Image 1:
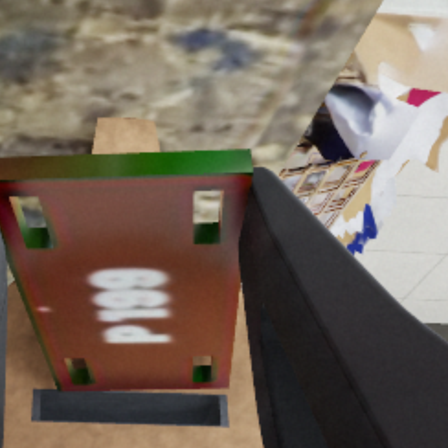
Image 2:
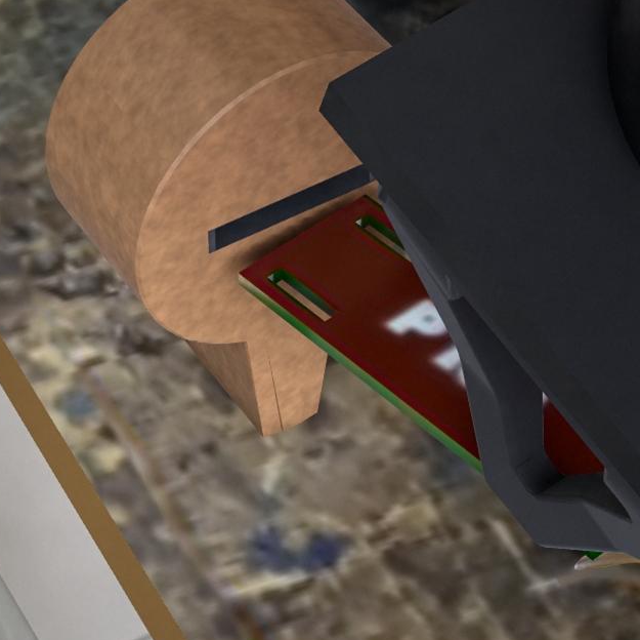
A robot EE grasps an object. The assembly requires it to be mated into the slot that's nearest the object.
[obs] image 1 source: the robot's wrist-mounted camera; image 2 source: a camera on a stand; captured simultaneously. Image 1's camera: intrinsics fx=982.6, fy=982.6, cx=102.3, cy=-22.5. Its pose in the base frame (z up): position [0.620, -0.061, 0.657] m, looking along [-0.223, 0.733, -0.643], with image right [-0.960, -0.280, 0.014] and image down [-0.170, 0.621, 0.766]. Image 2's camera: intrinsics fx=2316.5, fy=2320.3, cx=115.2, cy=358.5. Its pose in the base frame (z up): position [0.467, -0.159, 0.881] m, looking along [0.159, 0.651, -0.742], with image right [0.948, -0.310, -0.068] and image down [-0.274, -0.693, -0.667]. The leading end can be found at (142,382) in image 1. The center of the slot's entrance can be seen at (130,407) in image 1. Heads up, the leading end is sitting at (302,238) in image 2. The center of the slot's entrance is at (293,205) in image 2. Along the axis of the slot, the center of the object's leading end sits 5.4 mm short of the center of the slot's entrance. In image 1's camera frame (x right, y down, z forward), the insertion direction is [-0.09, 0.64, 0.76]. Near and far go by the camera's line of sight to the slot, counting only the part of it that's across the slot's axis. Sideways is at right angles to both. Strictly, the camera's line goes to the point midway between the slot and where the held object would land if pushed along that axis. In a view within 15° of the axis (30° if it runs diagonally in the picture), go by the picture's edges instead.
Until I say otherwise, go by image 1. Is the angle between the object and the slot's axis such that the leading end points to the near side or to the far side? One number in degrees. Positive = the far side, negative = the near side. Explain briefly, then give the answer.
Leading end at (142,382)
50 mm back along its center line: (127,272)
If it were straight, that would be at (189,254)
The difference has a component of 36.9 px to the near side
At about 7.27 px/mm, that's 36.9 / 7.27 = 5.1 mm
Its back end leans asin(5.1 / 50) = 6° that way, so its leading end points to the far side
Answer: 6

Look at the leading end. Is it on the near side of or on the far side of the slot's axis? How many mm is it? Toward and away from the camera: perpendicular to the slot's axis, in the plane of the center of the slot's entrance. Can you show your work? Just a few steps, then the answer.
Image 1: leading end at (142,382), slot at (130,407)
Image 2: leading end at (302,238), slot at (293,205)
Let g be the gap along the axis, d the offset away from image 1's camera, and s the offset to the right in image 1
s ≈ 0.5 mm
In image 1 it looks 4.5 mm out along the axis: 0.3 g + 0.95 d = 4.5
In image 2 it looks 5.2 mm out along the axis: 0.79 g + 0.39 d - 0.47 s = 5.2
Solving: g = 5.4 mm, d = 3.0 mm
Answer: 3.0 mm to the far side

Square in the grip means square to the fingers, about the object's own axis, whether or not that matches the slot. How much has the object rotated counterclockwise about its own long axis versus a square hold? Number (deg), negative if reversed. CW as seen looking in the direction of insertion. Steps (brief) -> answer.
Across its leading end, its midline runs from (58,383) to (228,380)
Square in the fingers, that would run from (58,386) to (228,377)
So it's rolled about 2° clockwise
Answer: -2

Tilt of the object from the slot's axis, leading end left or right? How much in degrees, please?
7° right
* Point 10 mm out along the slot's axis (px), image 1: (137,388)
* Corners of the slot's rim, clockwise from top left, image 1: (40,389), (219,395), (221,425), (39,420)
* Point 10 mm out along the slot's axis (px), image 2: (325,240)
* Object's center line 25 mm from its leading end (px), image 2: (405,314)
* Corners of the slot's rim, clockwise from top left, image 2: (215,229), (370,161), (369,182), (215,250)
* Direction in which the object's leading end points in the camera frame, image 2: [-0.62, -0.52, 0.59]
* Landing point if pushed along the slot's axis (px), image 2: (285,219)
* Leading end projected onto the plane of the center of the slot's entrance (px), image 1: (139,392)
